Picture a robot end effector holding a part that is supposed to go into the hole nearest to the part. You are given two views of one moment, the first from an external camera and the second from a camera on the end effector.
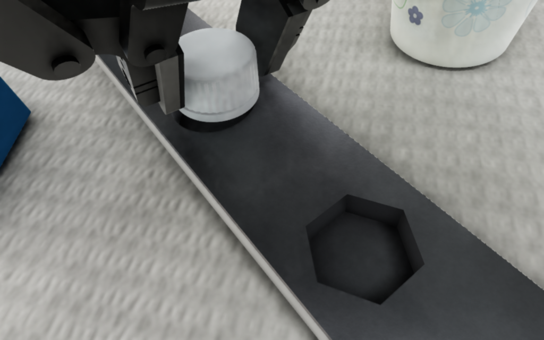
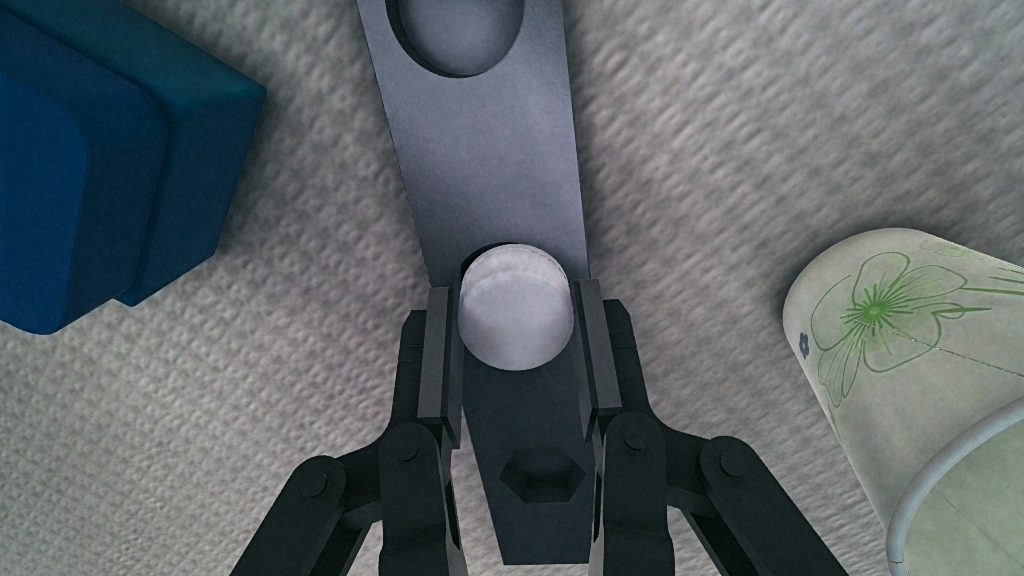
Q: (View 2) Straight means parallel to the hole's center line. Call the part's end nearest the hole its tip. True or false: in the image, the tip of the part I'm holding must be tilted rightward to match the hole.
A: True

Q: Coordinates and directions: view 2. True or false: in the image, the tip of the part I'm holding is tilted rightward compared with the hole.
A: False

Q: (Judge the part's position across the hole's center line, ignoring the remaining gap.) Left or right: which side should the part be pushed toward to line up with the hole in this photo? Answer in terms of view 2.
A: left

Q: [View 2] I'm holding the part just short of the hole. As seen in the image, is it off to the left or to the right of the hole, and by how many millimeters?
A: To the right, 2.1 mm

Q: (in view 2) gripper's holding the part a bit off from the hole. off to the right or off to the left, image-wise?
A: to the right

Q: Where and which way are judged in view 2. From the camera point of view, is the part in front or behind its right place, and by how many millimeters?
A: In front, 1.1 mm

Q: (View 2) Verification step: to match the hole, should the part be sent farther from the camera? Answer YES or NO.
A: YES

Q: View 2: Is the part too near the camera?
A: Yes
